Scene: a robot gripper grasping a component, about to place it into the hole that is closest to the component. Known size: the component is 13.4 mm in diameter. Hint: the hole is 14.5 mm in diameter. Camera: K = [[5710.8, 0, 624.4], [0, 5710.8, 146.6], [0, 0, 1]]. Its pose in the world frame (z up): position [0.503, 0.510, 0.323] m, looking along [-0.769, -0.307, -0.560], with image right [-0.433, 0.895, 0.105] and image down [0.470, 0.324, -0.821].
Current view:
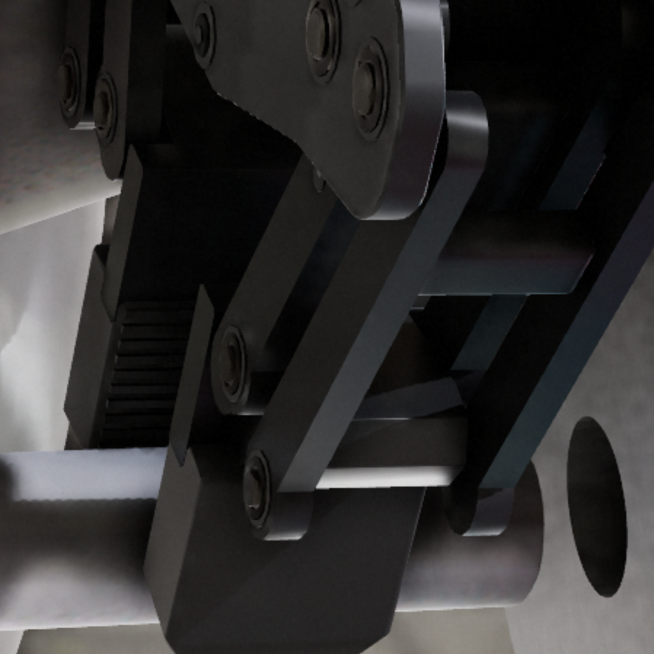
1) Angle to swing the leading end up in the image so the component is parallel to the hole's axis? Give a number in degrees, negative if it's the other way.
4.5

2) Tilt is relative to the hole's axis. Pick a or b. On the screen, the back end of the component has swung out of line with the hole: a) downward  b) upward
b

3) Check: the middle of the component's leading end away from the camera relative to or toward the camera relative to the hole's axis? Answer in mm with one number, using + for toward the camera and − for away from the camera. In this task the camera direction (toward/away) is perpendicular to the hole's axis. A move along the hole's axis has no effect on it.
0.3

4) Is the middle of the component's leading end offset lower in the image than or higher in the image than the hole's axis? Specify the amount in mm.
lower, 0.2 mm

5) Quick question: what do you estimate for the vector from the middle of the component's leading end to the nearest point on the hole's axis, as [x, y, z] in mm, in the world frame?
[-0.3, -0.3, 0.0]

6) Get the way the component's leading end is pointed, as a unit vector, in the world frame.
[-0.71, 0.70, -0.11]

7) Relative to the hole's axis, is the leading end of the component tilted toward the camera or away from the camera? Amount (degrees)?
away, 4.9°

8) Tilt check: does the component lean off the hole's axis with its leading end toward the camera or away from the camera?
away

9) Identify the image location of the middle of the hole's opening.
(596, 506)

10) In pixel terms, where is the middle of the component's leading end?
(515, 520)

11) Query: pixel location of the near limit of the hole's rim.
(625, 503)

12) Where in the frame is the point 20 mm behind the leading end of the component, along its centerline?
(276, 530)

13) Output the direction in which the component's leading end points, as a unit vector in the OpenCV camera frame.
[0.92, -0.01, 0.39]

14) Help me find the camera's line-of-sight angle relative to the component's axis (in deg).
68.0°

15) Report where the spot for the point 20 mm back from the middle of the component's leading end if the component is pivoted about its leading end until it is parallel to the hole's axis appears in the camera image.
(271, 551)

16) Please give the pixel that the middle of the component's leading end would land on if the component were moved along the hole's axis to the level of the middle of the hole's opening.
(598, 509)
